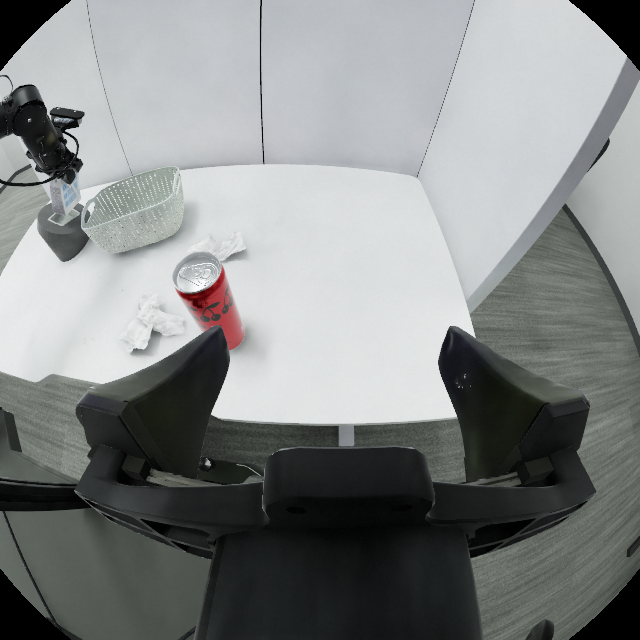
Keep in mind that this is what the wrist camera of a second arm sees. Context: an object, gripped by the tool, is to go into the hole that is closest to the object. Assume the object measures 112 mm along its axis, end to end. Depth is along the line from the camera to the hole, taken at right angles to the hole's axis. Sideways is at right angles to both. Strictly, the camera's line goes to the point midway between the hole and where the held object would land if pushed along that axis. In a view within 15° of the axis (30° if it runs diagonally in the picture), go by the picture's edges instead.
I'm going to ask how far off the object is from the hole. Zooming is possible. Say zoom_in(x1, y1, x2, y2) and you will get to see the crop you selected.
zoom_in(0, 160, 100, 260)
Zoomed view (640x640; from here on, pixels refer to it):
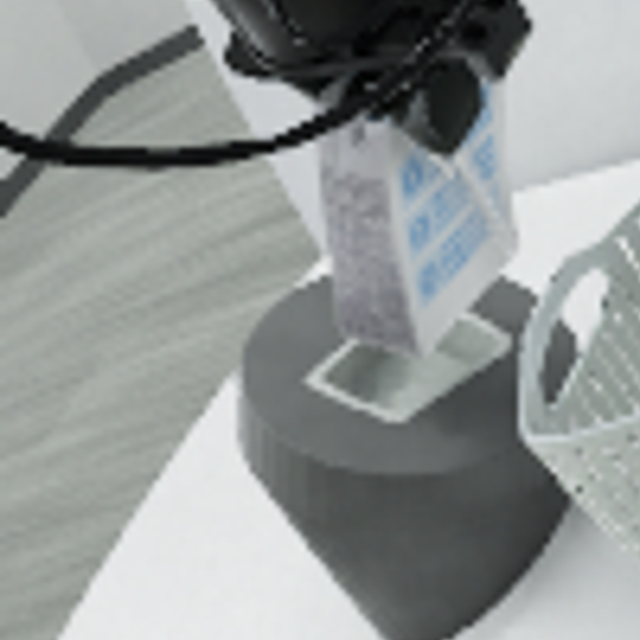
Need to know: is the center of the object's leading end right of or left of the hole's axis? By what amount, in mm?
Can't tell exactly from this view: somewhere between 3 mm right and 14 mm right. I'd look again from closer, or from another side.
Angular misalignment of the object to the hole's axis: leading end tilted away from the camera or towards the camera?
away
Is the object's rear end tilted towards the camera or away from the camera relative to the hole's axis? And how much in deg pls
12° towards
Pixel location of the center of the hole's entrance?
(412, 357)
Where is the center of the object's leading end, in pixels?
(432, 294)
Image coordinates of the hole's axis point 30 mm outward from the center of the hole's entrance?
(422, 286)
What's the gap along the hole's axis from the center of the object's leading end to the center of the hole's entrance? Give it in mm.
Unclear at this size: roughly 0 to 37 mm. A closer look would help.
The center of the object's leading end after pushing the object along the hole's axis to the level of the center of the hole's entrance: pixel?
(423, 357)
